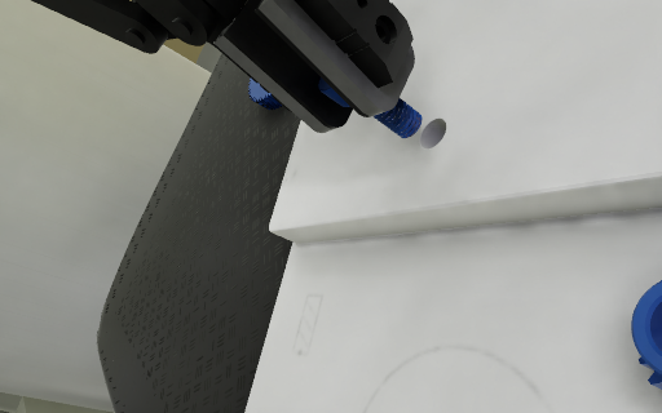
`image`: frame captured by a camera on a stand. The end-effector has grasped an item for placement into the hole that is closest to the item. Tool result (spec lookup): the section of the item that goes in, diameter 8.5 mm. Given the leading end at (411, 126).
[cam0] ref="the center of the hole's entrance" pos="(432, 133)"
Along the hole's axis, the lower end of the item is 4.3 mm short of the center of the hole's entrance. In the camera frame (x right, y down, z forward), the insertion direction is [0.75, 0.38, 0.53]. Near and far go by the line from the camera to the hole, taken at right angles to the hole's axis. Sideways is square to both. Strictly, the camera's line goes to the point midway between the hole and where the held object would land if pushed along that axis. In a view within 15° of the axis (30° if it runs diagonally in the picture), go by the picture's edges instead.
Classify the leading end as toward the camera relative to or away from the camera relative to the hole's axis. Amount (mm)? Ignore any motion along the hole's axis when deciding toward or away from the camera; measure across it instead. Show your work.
Leading end at (411, 126), hole at (432, 133)
Gap along the axis ≈ 4.3 mm
Pushed straight in, it lands at (421, 133)
Its miss has a component of 8.7 px away from the camera
Scale that way ≈ 2.2 px/mm
Offset = 8.7 / 2.2 = 4.0 mm
Answer: away, 4.0 mm
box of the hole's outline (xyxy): [419, 118, 445, 148]
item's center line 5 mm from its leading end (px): (398, 117)
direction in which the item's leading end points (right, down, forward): [0.76, 0.42, 0.50]
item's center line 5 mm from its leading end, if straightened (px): (398, 117)
